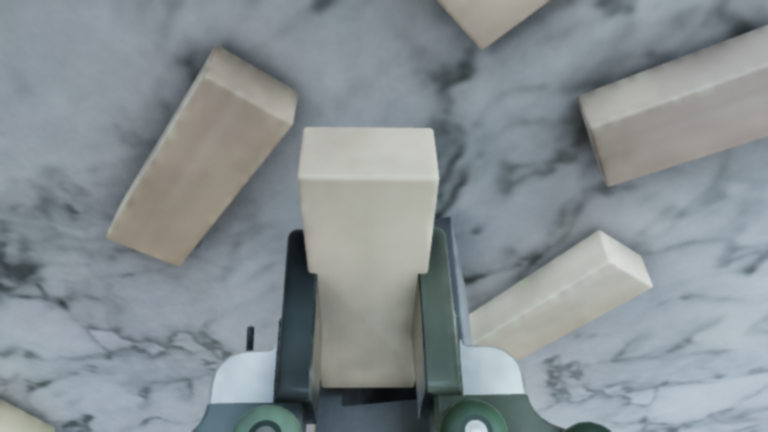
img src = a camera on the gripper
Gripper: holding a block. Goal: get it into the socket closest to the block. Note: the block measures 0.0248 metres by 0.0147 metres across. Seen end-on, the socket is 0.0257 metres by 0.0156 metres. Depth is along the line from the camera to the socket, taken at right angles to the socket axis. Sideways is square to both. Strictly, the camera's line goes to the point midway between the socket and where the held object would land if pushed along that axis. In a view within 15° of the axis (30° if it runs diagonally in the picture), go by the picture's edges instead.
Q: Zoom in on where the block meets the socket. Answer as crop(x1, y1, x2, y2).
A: crop(140, 82, 490, 432)
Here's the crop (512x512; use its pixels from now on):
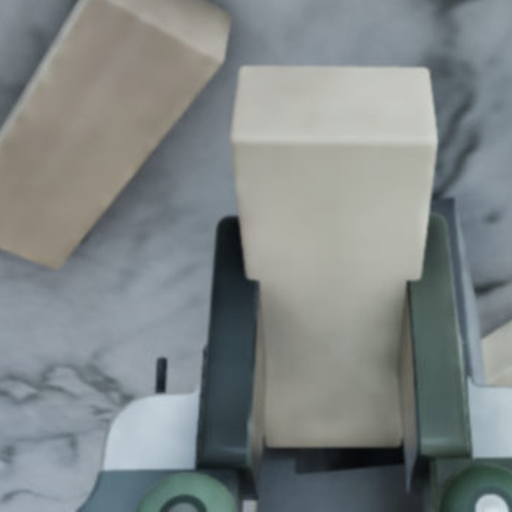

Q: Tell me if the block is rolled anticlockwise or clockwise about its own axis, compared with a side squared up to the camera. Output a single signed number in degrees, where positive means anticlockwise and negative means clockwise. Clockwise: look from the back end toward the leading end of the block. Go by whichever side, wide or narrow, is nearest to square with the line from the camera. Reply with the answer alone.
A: 0

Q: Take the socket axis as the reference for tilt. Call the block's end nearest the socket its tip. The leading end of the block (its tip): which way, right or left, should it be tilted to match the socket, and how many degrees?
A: Right, 13°

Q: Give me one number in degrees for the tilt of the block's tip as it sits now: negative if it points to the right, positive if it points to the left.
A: +13°

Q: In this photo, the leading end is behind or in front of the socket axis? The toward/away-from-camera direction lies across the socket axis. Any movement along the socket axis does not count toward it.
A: Behind

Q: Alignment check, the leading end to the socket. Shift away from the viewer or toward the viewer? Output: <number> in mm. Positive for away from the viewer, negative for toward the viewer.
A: -1.8

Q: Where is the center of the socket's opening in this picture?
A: [360, 429]

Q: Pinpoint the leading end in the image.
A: [333, 413]

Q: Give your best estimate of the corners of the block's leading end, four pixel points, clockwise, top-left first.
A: [269, 379], [397, 379], [401, 449], [264, 449]

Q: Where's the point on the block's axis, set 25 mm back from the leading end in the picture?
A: [333, 336]

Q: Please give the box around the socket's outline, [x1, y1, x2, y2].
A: [294, 386, 428, 474]

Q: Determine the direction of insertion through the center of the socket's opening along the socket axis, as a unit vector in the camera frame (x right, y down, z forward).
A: [0.22, 0.66, 0.71]

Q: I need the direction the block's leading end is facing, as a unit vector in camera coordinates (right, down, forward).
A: [-0.02, 0.70, 0.72]

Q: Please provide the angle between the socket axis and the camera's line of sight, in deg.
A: 30 degrees

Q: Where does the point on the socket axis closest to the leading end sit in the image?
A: [352, 412]

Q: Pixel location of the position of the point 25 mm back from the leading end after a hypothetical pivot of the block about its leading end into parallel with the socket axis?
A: [297, 341]

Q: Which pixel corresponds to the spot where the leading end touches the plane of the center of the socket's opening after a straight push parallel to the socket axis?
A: [341, 430]
